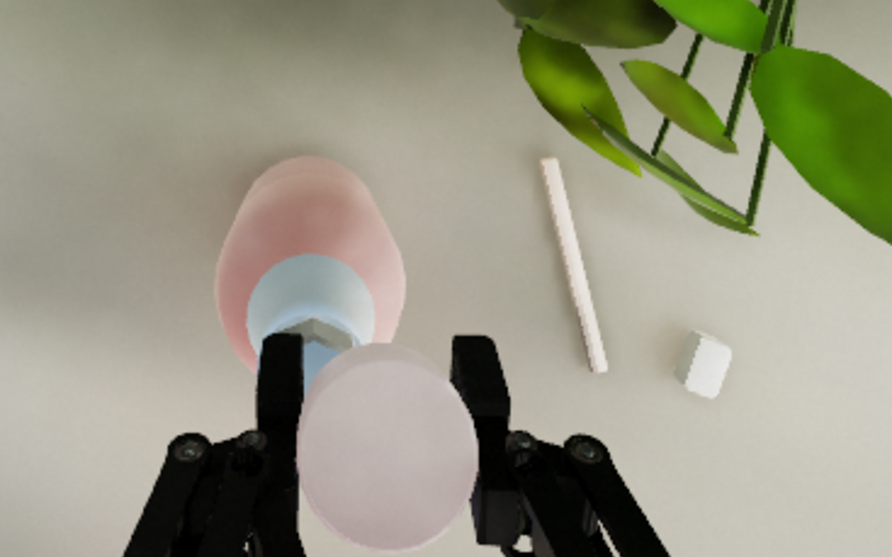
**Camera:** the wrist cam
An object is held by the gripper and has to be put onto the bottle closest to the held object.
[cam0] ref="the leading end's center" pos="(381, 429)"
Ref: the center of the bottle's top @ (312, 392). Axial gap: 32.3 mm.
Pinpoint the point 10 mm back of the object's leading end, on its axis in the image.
(385, 444)
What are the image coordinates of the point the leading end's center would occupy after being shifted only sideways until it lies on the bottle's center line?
(314, 458)
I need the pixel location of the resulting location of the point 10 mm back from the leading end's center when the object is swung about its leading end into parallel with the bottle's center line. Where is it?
(386, 454)
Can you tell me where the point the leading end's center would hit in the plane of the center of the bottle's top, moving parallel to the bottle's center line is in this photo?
(368, 369)
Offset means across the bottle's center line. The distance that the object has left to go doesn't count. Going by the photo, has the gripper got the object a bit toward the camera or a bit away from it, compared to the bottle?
A bit toward the camera, 3.4 mm.
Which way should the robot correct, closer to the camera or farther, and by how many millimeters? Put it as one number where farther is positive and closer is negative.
+3.4 mm
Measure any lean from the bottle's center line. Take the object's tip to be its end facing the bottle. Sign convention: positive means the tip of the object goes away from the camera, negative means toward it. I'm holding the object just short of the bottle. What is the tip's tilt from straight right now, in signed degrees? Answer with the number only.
8.9
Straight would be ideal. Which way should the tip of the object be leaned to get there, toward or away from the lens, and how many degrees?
Toward the lens, 8.9°
